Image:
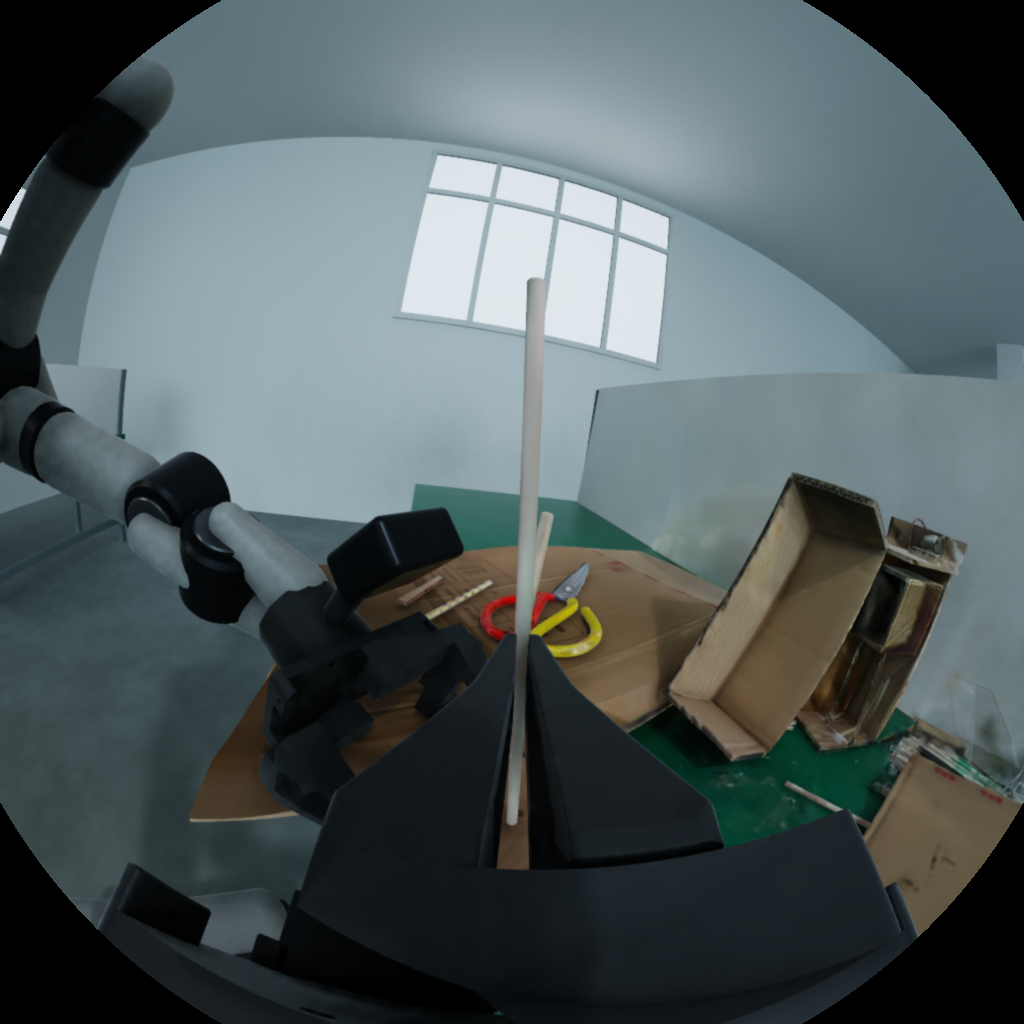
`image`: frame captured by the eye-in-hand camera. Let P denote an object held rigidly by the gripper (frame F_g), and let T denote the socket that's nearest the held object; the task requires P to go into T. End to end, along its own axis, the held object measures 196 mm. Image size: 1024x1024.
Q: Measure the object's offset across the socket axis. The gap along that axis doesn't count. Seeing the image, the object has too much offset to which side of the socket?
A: The left
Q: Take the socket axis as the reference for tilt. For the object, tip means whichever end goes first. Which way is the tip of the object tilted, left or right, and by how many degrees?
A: Right, 5 degrees
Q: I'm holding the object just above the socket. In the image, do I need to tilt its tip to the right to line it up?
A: No
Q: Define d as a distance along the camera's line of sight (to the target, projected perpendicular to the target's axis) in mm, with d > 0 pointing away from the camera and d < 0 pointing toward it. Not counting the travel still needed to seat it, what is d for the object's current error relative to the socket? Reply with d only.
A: -8.4
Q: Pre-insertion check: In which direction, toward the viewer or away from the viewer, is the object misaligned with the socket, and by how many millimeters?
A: Toward the viewer, 8.4 mm
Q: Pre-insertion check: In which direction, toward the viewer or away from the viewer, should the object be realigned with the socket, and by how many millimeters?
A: Away from the viewer, 8.4 mm
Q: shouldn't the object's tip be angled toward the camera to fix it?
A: yes
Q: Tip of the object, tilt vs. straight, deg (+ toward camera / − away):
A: -6°
